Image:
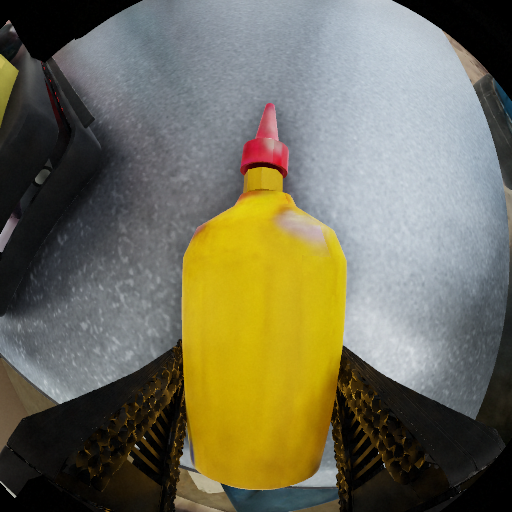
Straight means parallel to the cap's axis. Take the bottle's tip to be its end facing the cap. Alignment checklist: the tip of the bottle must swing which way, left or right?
right
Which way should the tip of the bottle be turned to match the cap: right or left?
Right
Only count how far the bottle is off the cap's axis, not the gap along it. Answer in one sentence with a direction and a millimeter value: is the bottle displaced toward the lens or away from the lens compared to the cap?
It is displaced 2 mm toward the lens.
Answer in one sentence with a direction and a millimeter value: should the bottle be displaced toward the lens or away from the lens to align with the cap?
It should be displaced 2 mm away from the lens.
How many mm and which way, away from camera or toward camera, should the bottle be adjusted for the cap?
2 mm away from the camera.
